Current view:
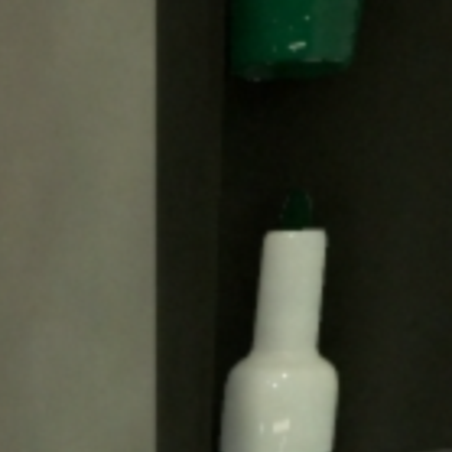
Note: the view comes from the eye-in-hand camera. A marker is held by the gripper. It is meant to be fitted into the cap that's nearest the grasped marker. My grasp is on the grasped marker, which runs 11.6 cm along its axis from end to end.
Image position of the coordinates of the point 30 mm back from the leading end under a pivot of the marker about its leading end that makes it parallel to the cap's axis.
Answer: [276, 415]
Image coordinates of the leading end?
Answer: [299, 189]
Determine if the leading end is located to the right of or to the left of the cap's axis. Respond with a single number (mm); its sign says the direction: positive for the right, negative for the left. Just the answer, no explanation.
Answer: 2.8
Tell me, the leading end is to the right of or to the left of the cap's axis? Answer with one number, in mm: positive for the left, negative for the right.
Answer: -2.8
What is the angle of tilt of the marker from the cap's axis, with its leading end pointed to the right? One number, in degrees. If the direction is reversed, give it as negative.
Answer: -1
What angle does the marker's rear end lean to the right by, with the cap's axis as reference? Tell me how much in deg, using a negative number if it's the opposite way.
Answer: 1
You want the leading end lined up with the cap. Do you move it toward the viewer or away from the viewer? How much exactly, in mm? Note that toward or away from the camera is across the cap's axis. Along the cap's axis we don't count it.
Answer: Unclear from this view: somewhere between 11.0 mm toward and 1.0 mm toward. I'd look again from closer, or from another side.
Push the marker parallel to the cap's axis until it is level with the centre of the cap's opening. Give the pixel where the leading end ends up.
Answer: [311, 72]
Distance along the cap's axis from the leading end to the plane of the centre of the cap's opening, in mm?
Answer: 13.1 mm
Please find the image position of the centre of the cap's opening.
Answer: [289, 69]
